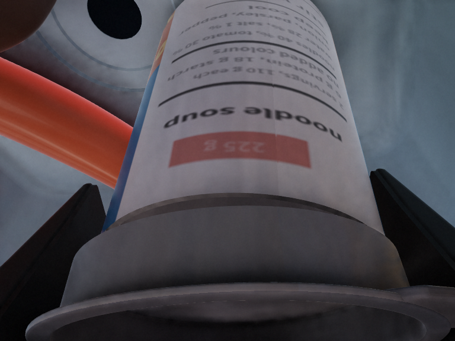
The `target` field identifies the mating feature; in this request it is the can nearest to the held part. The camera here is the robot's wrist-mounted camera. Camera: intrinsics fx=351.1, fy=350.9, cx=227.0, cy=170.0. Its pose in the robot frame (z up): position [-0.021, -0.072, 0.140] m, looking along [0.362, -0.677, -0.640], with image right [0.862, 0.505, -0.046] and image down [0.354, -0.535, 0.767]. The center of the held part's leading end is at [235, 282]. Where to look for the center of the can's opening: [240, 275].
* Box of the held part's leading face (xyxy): [71, 204, 398, 320]
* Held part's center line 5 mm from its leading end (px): [236, 309]
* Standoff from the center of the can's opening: 5 mm
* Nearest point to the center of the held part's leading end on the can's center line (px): [239, 299]
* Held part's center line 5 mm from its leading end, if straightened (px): [234, 309]
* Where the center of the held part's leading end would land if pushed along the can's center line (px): [236, 257]
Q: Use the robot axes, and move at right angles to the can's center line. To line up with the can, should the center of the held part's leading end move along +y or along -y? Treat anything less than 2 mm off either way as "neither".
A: -y
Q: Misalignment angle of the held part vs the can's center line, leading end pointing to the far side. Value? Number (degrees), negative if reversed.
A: -4
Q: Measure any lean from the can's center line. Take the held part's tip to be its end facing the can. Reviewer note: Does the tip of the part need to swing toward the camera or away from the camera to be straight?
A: The tip needs to swing 4° away from the camera.
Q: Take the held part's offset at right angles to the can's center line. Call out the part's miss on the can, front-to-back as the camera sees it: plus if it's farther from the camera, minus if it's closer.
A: -9 mm
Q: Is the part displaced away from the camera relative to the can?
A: No
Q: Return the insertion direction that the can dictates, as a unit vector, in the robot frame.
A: [0.00, 0.00, -1.00]
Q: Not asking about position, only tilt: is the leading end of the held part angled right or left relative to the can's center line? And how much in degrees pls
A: 4° left
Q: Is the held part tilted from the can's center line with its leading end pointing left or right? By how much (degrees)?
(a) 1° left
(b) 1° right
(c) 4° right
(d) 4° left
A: d
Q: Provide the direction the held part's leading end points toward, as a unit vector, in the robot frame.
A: [-0.09, 0.02, -1.00]
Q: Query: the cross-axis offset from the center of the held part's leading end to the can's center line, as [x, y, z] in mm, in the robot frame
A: [5.4, -7.0, 0.0]
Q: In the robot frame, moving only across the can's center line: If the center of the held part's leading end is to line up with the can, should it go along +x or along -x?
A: +x
